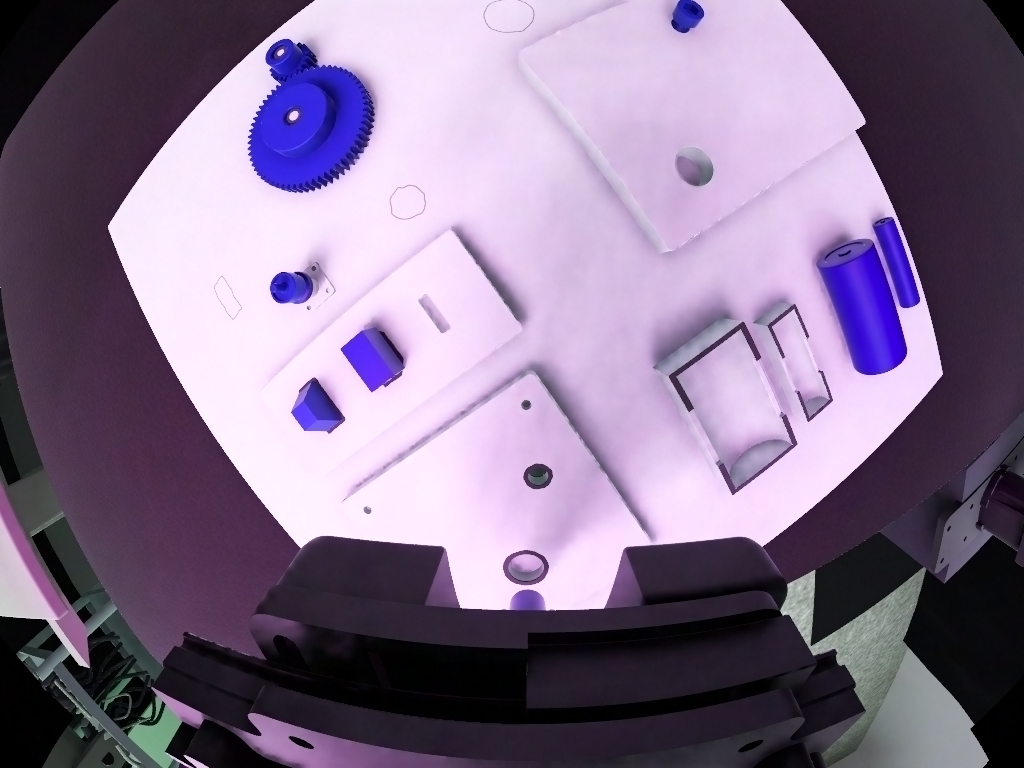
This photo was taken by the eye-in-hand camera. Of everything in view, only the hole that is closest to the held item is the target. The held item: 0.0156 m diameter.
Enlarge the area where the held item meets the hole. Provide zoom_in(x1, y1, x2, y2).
zoom_in(470, 520, 580, 630)
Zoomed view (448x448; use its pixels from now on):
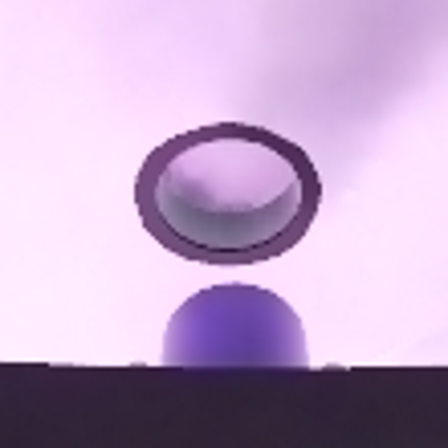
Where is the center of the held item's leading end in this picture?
(234,346)
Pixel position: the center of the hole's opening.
(229,197)
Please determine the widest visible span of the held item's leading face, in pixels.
145 px
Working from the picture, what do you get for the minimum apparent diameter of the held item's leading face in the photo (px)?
128 px
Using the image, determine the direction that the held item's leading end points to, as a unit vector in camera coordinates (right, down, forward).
[0.03, 0.14, 0.99]
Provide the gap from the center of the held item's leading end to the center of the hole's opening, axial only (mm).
23 mm
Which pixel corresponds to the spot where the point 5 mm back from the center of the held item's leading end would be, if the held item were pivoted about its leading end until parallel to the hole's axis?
(235,376)
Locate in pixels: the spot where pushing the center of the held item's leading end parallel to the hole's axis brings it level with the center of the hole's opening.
(232,220)
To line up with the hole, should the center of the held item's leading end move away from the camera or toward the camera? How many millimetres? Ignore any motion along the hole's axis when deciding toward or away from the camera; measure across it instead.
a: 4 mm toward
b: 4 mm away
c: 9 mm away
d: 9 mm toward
a
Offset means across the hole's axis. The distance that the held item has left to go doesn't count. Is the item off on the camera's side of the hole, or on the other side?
the other side
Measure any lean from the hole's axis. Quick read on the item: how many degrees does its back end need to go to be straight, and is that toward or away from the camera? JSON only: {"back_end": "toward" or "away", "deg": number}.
{"back_end": "away", "deg": 20}
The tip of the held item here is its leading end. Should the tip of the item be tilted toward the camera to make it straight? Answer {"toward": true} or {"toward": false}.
{"toward": true}
